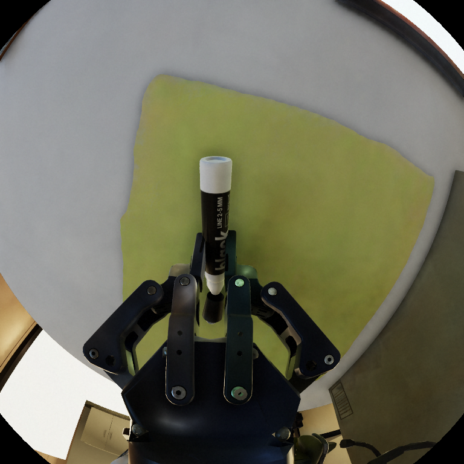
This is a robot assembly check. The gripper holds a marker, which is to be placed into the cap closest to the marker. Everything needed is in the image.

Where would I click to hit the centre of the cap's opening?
[215, 296]
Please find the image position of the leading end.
[215, 291]
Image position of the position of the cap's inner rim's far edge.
[216, 291]
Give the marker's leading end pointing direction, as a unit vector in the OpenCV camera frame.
[-0.05, 0.84, 0.54]
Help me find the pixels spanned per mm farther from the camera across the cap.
0.7
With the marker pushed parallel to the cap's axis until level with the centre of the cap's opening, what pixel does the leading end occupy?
[215, 294]
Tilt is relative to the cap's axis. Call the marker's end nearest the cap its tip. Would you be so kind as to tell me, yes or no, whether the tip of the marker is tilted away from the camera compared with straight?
Yes
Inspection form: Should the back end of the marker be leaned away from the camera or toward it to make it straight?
The back end should be leaned 14° away from the camera.
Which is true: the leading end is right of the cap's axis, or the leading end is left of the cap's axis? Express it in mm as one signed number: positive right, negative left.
-0.6
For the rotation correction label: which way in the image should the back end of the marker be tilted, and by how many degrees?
Right, 6°
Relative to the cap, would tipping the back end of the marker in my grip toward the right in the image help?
Yes
